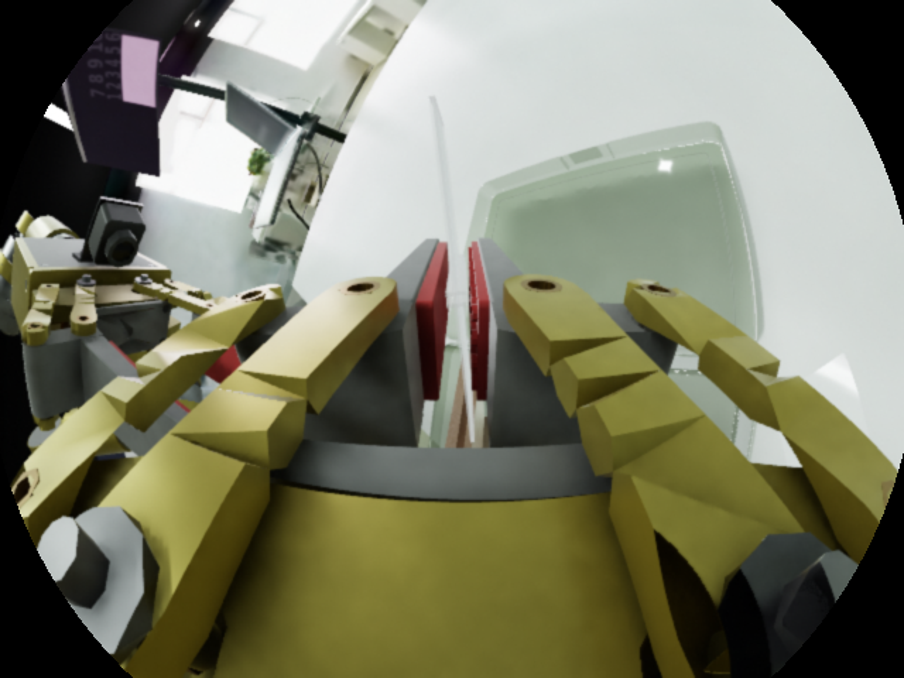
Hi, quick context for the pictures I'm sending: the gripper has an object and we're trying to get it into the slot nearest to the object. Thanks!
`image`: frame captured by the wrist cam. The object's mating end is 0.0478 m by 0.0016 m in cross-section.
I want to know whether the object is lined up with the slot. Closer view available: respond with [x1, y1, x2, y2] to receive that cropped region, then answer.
[270, 110, 760, 600]
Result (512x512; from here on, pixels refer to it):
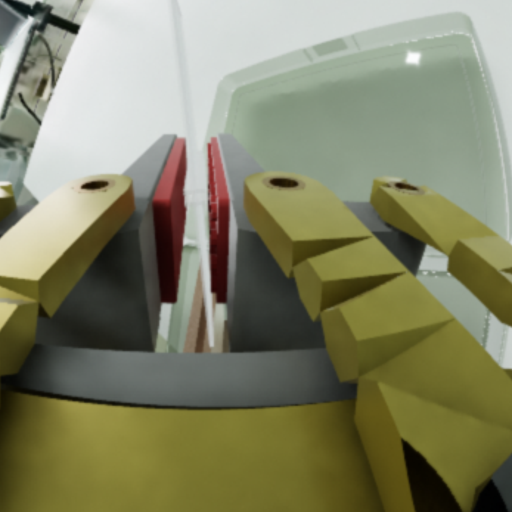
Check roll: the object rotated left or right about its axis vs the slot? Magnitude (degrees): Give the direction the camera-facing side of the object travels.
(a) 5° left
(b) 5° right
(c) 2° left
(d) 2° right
b
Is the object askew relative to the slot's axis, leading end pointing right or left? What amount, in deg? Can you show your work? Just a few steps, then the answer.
Leading end at (210, 306)
50 mm back along its center line: (197, 188)
If it were straight, that would be at (200, 187)
The difference has a component of 2.4 px left
At about 2.98 px/mm, that's 2.4 / 2.98 = 0.8 mm
Its tail end leans asin(0.8 / 50) = 1° that way, so its leading end points right
So: right, 1°
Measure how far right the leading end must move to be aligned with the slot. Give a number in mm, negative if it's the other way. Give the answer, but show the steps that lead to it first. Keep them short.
Leading end at (210, 306), slot at (204, 312)
Gap along the axis ≈ 1.4 mm
Pushed straight in, it lands at (210, 308)
Its miss has a component of 6.8 px right
Scale that way ≈ 2.47 px/mm
Offset = 6.8 / 2.47 = 2.8 mm
So: -2.8
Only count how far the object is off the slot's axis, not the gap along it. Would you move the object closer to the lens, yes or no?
Yes
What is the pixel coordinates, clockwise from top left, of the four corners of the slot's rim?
(205, 278), (211, 278), (202, 356), (194, 356)
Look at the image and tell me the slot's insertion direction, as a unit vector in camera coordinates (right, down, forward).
[0.10, 0.89, 0.44]
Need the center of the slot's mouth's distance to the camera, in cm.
13.6 cm
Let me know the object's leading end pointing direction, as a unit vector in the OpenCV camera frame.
[0.11, 0.88, 0.46]
